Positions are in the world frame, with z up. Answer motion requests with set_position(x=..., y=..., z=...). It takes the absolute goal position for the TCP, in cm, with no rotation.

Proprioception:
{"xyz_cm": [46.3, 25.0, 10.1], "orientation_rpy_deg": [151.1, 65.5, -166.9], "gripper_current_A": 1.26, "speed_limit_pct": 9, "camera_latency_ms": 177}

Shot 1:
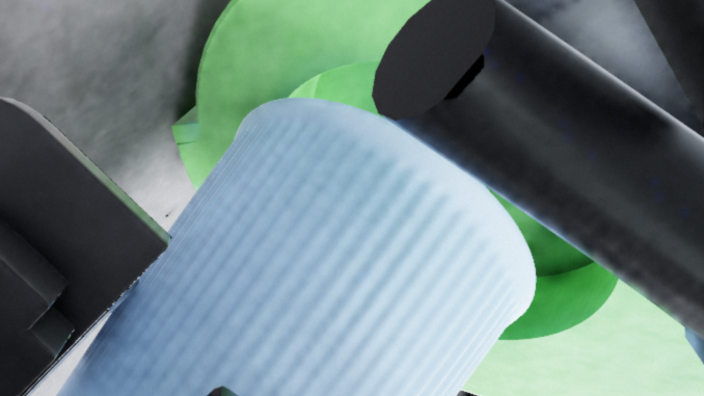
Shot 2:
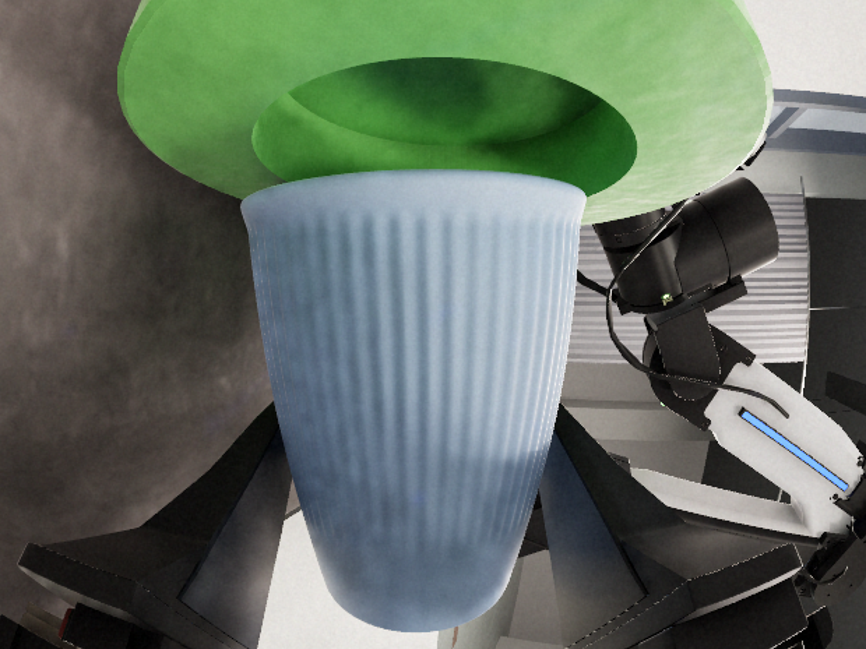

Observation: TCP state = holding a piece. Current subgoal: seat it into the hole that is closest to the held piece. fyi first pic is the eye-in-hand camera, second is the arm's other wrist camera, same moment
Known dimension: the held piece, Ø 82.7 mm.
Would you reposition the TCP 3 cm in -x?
set_position(x=43.3, y=25.0, z=10.1)
